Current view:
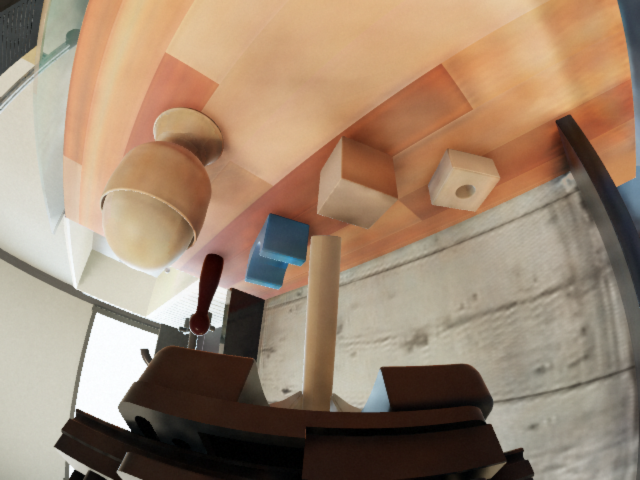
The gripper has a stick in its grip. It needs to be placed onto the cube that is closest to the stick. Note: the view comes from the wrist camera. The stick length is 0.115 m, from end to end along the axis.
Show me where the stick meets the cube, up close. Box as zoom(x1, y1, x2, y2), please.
zoom(250, 130, 510, 390)
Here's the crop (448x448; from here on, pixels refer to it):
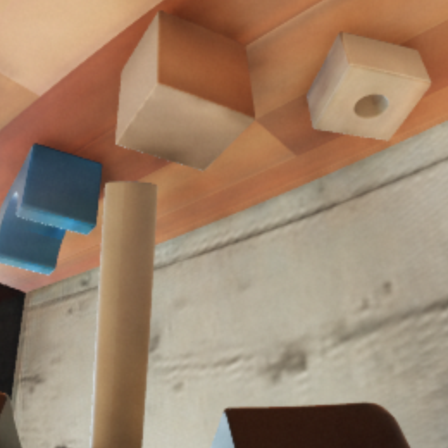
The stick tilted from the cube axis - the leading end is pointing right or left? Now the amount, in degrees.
0°
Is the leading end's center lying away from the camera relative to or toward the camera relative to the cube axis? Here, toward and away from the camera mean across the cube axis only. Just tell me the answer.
Away
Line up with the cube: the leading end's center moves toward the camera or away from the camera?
Toward
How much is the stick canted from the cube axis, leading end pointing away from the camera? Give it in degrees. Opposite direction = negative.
-24
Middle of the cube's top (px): (183, 132)
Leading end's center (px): (131, 184)
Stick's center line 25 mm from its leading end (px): (127, 270)
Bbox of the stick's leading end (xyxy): [105, 180, 157, 188]
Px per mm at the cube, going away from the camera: 2.3
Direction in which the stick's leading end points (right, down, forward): [0.05, -0.99, 0.13]
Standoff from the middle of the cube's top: 6.7 mm
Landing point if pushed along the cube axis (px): (132, 165)
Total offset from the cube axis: 21.9 mm
